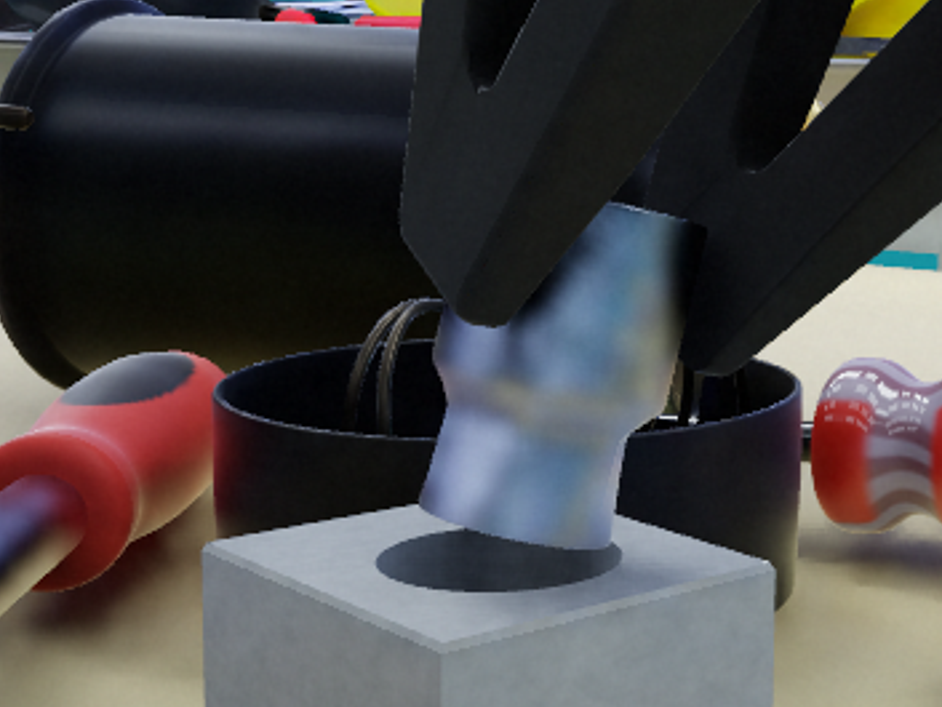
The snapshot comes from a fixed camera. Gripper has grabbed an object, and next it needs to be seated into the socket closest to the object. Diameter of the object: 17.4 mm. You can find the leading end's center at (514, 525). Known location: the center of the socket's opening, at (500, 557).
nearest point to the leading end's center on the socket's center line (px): (500, 519)
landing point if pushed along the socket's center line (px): (514, 563)
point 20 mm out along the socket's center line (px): (501, 292)
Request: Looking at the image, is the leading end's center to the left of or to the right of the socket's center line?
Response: right
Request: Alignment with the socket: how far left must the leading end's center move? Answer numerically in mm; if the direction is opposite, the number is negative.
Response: 1.0
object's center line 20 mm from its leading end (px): (578, 262)
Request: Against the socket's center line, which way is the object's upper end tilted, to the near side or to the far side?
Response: far side
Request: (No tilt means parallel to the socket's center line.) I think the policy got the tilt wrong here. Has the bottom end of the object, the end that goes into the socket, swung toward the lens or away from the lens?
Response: toward
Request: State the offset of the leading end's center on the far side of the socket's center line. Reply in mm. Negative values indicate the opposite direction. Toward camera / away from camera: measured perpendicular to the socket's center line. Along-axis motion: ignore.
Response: -1.9
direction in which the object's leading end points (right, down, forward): [-0.23, 0.97, -0.04]
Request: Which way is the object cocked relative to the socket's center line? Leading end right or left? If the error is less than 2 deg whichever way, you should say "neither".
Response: left
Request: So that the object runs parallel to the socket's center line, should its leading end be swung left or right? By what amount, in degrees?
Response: right, 13.5 deg
